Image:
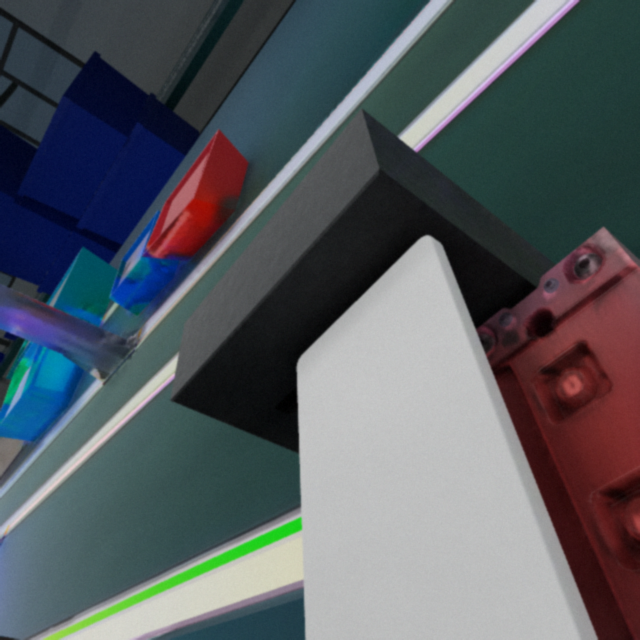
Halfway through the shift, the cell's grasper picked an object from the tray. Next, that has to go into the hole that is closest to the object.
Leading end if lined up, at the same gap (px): (338, 382)
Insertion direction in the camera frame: [-0.06, -0.66, 0.75]
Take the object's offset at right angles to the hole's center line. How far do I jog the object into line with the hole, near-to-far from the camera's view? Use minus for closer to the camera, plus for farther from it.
+30.5 mm
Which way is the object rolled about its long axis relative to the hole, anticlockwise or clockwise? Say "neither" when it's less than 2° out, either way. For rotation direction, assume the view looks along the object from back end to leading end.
neither
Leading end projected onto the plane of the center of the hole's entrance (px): (359, 286)
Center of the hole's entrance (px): (336, 364)
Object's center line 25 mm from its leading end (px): (374, 369)
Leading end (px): (362, 304)
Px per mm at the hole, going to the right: 3.1
